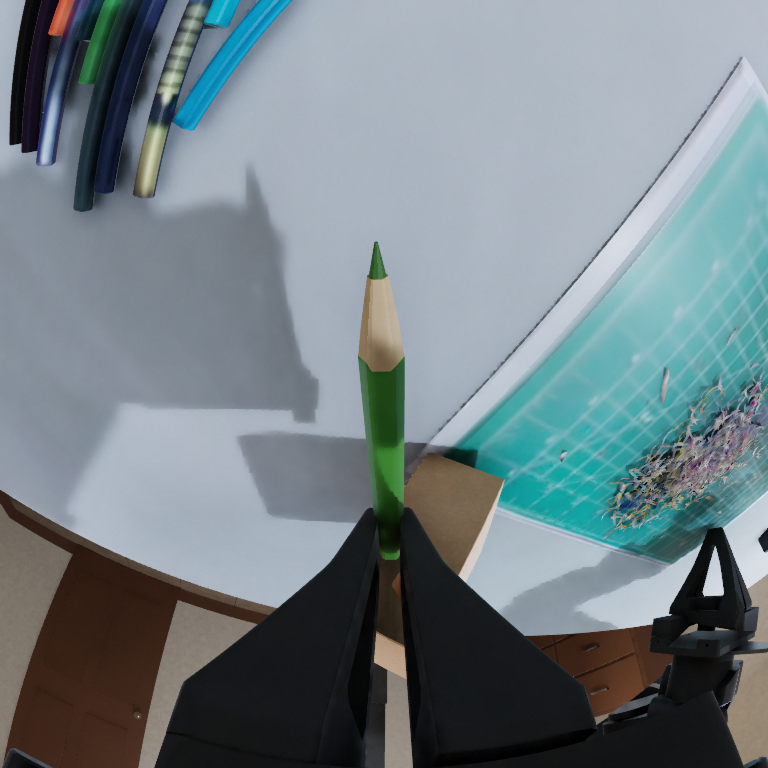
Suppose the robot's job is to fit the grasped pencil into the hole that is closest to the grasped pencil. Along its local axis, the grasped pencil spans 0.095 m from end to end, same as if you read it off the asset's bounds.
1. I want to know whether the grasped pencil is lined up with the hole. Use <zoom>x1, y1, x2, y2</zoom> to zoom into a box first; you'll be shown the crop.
<zoom>330, 490, 470, 630</zoom>
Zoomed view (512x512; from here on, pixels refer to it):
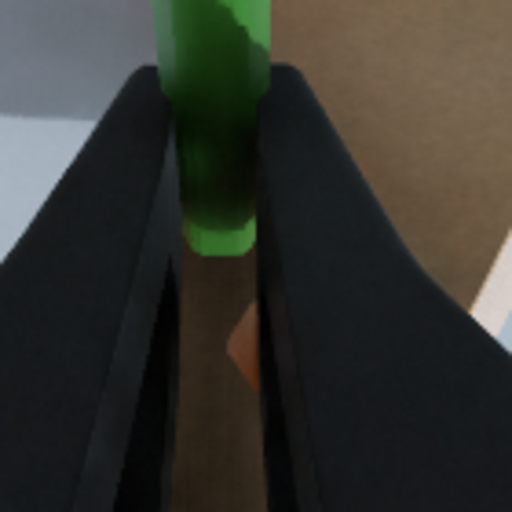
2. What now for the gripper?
Swing the grasped pencil's back end 4 deg away from the camera, pivoting on its leading end. Move the grasped pencil 5.9 mm right and 8.2 mm toward the camera. Then slide it straight in.
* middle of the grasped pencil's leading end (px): (221, 220)
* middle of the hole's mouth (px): (289, 345)
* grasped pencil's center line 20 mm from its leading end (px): (216, 112)
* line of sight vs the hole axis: 23 deg
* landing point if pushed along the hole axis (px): (223, 266)
